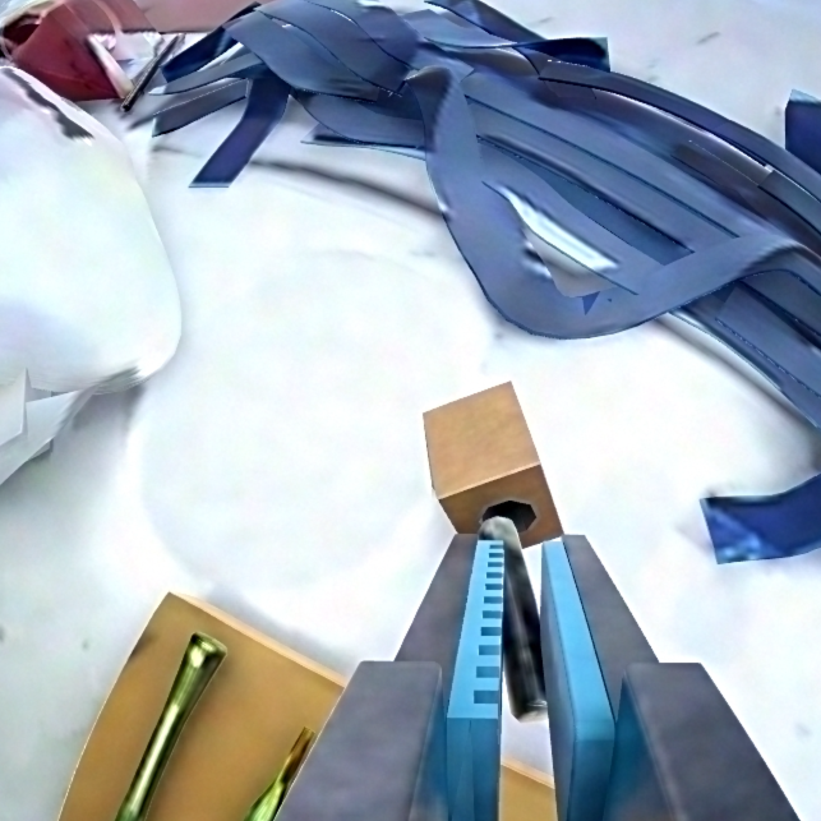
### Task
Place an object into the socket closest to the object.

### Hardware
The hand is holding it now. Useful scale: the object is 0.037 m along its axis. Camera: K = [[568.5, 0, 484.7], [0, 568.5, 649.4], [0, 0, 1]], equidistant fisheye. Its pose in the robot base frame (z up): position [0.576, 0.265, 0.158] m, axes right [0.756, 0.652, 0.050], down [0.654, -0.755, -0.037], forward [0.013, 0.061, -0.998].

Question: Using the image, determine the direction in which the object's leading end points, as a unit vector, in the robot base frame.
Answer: [-0.67, 0.58, -0.45]
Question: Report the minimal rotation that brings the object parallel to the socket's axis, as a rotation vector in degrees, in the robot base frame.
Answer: [0, 0, 1]
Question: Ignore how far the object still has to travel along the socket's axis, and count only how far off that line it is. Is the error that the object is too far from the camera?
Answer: No
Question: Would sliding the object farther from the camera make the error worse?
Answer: No
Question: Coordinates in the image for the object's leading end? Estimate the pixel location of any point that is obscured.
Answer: (495, 526)
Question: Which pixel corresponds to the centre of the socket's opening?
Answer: (508, 519)
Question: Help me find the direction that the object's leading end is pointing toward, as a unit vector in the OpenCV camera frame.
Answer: [-0.15, -0.87, 0.48]
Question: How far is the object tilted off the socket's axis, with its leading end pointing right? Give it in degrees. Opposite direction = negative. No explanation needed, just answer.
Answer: +1
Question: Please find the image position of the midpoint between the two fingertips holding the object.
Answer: (519, 587)
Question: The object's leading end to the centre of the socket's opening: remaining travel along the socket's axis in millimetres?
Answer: 3 mm
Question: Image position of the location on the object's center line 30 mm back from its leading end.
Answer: (527, 672)
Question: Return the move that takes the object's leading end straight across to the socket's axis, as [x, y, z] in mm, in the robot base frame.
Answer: [2.3, 1.7, -1.5]
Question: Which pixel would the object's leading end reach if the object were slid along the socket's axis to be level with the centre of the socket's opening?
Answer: (493, 515)
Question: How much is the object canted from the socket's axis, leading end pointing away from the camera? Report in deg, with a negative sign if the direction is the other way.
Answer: 0
